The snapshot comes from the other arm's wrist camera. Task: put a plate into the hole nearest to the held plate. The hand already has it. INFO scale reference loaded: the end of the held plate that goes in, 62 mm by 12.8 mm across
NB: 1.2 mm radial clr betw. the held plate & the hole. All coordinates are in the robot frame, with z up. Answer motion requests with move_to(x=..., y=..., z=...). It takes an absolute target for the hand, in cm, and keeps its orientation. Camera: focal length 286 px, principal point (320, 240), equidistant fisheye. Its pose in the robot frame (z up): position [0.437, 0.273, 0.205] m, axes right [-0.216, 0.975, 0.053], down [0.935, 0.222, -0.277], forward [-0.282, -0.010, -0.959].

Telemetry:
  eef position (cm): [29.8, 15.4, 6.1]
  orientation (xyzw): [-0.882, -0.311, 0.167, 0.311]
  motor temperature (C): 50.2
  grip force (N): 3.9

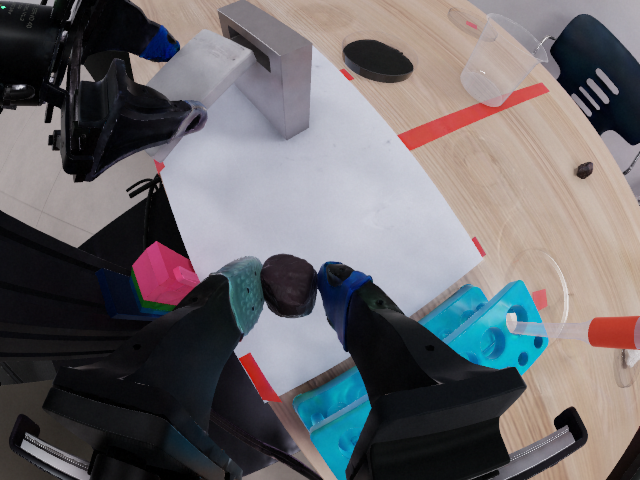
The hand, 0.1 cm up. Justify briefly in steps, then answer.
Now at [29.8, 15.4, 6.1]
Move by [0.0, 0.0, 0.1]
x: 29.8 + 0.0 = 29.8
y: 15.4 + 0.0 = 15.4
z: 6.1 + 0.1 = 6.2
So: move_to(x=29.8, y=15.4, z=6.2)
